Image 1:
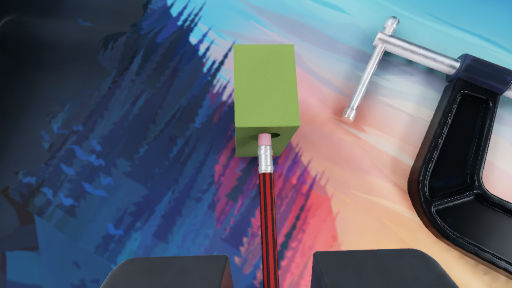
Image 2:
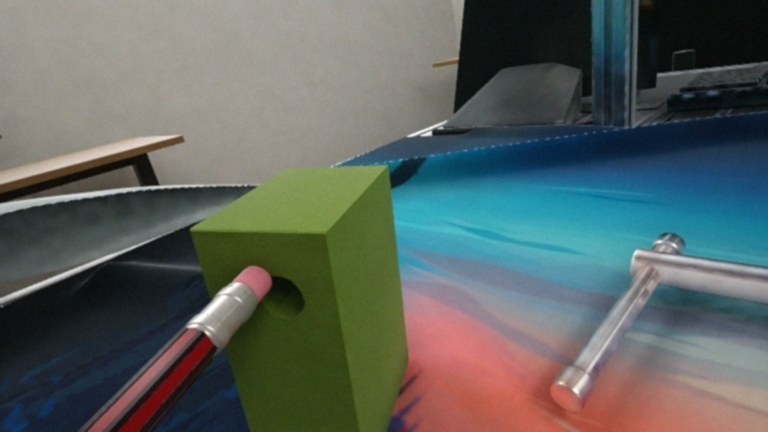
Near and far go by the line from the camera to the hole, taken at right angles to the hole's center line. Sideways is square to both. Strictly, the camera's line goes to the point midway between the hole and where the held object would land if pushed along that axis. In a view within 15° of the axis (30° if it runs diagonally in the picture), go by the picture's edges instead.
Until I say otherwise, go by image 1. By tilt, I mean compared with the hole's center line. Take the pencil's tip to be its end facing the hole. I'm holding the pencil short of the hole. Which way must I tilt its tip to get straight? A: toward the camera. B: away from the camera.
B
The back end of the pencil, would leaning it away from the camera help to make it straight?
No
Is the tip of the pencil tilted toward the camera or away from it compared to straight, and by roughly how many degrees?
Toward the camera, 3°
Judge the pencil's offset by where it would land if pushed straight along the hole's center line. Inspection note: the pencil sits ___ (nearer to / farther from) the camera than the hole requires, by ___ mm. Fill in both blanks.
Nearer to, 6.1 mm
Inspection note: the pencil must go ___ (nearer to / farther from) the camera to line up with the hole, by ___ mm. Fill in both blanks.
Farther from, 6.1 mm
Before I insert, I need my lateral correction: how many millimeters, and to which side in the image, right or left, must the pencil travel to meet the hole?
3.3 mm, right
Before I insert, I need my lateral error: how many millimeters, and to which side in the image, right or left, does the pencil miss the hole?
3.3 mm, left
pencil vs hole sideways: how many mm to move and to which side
3.3 mm, right
